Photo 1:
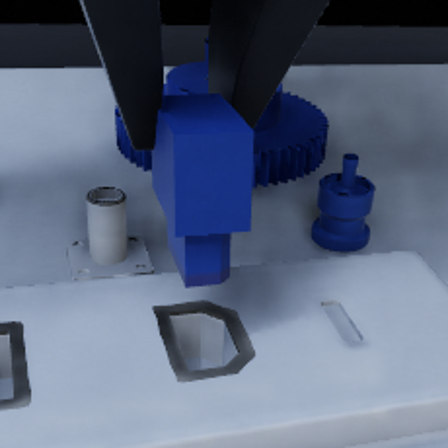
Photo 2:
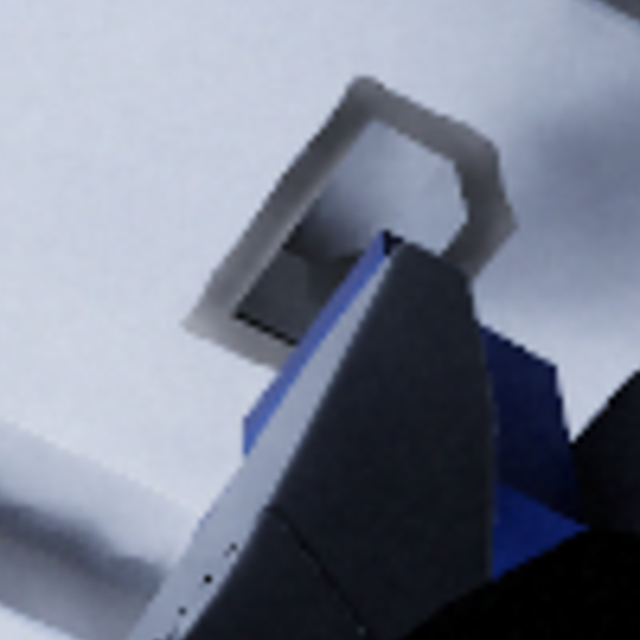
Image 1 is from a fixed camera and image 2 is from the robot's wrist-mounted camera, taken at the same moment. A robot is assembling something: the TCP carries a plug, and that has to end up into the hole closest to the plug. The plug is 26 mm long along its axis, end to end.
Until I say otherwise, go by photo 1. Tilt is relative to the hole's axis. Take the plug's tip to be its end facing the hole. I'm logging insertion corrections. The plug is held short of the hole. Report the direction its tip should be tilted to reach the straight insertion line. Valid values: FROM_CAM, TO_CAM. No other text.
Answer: FROM_CAM

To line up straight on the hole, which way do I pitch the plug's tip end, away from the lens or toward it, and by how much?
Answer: Away from the lens, 4°

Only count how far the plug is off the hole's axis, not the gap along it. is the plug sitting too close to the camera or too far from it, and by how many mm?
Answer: too far from the camera, 1.4 mm

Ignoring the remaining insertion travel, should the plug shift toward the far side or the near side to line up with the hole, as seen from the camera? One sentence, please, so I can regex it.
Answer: It should shift toward the near side.

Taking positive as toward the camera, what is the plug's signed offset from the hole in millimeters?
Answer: -1.4 mm

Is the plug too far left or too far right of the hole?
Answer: left

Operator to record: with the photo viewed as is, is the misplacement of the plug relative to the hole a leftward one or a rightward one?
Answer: Leftward
